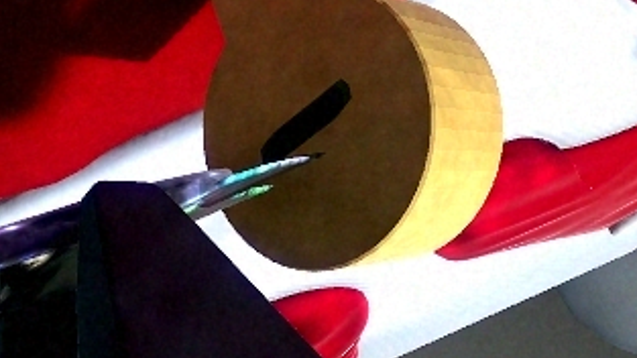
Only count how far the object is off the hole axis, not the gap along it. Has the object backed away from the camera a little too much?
No
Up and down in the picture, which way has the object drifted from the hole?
Down
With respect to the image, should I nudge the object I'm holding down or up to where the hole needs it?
up
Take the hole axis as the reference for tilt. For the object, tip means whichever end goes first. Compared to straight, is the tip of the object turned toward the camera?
No
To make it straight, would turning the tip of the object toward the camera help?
Yes
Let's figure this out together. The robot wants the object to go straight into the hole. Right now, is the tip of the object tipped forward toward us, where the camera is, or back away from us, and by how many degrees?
Back away from us, 5 degrees.
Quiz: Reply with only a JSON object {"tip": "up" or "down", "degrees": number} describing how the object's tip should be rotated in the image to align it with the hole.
{"tip": "down", "degrees": 11}
